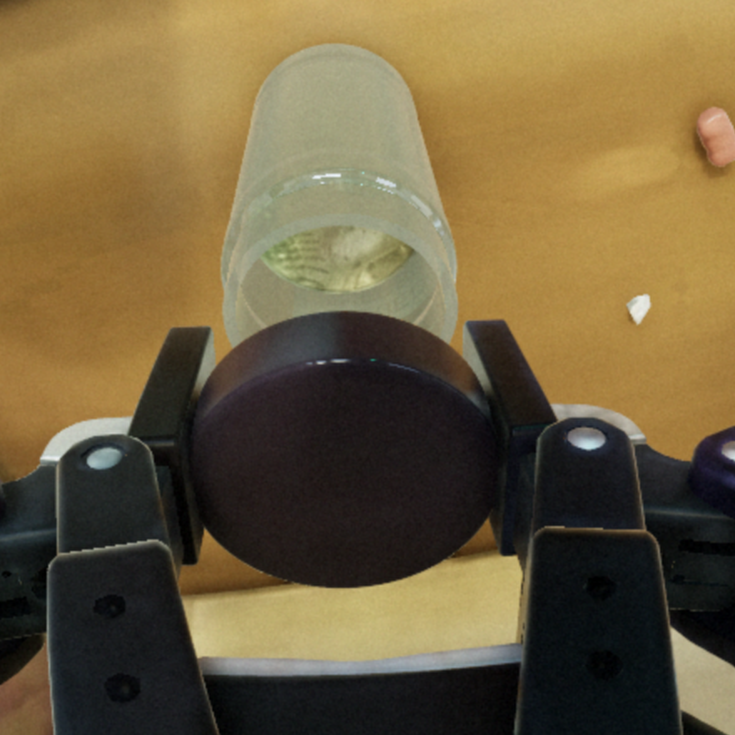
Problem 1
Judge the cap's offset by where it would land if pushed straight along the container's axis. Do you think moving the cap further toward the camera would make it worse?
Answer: No
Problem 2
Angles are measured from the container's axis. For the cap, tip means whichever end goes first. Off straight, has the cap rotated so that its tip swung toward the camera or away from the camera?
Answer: Away from the camera
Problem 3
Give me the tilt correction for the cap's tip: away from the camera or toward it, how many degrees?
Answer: Toward the camera, 5°
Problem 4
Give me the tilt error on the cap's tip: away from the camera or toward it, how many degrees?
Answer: Away from the camera, 5°
